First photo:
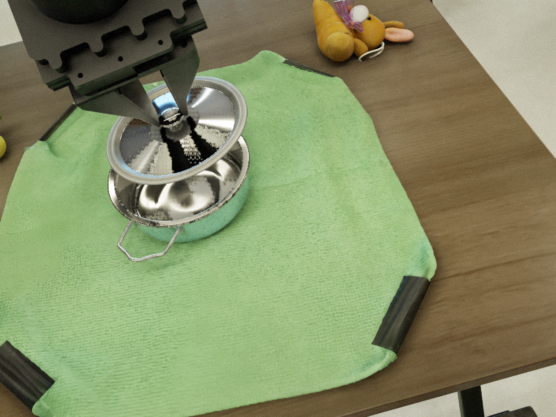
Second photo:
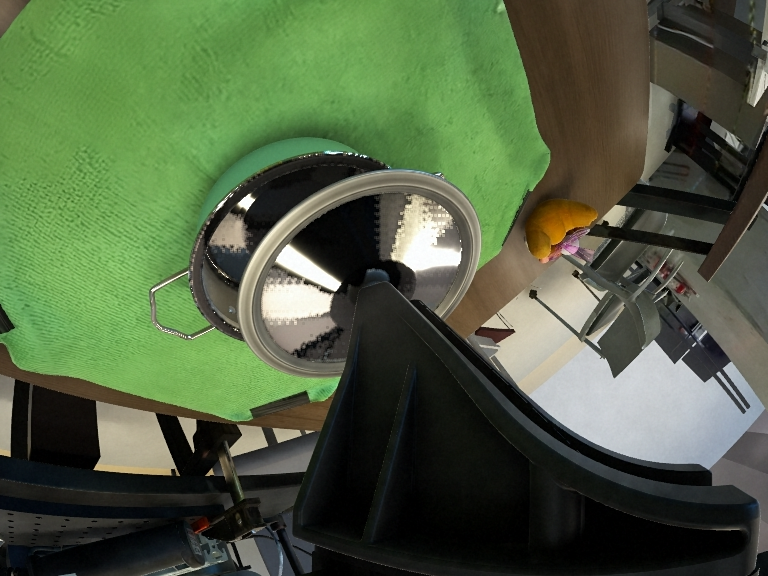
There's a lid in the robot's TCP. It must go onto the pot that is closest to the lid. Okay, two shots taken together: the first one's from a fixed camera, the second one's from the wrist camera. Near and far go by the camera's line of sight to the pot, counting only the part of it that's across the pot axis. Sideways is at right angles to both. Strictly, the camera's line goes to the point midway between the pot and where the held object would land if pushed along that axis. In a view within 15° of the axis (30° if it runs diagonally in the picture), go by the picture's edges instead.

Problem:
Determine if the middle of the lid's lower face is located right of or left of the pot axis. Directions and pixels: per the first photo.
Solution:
Right
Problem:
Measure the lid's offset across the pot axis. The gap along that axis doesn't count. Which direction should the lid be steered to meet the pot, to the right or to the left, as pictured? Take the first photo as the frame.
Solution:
It should be steered to the left.
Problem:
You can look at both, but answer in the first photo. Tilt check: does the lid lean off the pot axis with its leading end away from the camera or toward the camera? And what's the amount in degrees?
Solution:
Toward, 2.2 degrees
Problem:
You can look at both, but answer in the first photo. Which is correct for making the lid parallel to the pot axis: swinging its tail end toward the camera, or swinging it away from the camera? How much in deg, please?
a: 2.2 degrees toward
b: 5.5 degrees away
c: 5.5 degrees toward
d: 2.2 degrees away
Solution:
a
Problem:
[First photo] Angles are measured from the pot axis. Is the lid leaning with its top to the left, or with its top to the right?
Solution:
Top to the left
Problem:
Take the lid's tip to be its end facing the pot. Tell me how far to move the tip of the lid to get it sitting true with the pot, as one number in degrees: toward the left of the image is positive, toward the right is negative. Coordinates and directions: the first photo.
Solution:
4.7°
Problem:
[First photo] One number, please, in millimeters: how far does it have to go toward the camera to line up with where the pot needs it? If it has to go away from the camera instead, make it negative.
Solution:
+11 mm
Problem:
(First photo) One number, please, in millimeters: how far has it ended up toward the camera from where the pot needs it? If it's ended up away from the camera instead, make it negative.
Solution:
-11 mm
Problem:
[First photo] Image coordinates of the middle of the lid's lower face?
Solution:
(177, 128)
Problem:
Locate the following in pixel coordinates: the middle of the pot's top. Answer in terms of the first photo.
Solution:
(178, 166)
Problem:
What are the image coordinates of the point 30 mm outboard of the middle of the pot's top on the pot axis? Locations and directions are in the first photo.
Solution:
(164, 135)
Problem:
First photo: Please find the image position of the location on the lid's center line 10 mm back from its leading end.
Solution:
(171, 117)
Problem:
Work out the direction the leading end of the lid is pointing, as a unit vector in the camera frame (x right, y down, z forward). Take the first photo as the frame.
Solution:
[0.22, 0.58, 0.78]
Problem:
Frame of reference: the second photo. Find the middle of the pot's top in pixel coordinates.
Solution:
(313, 267)
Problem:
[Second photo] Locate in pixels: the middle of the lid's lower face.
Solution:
(369, 290)
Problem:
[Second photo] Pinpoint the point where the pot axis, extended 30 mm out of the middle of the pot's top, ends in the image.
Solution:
(342, 322)
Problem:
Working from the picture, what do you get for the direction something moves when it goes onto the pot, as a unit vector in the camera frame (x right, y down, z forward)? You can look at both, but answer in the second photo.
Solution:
[-0.45, -0.68, 0.57]
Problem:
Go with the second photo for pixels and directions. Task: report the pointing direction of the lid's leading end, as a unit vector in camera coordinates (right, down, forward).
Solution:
[-0.43, -0.64, 0.64]
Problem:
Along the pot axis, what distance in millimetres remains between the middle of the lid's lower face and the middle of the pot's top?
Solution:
22 mm
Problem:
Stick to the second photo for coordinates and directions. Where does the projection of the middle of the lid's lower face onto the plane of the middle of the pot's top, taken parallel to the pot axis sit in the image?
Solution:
(346, 253)
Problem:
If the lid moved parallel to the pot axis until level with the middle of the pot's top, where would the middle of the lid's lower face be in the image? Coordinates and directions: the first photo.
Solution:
(186, 150)
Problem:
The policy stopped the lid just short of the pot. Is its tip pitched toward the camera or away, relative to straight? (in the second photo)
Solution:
Its tip is pitched away from the camera.
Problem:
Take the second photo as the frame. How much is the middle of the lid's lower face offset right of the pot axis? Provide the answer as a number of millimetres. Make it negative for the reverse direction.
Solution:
14
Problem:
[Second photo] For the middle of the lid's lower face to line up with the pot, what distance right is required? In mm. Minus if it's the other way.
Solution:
-14
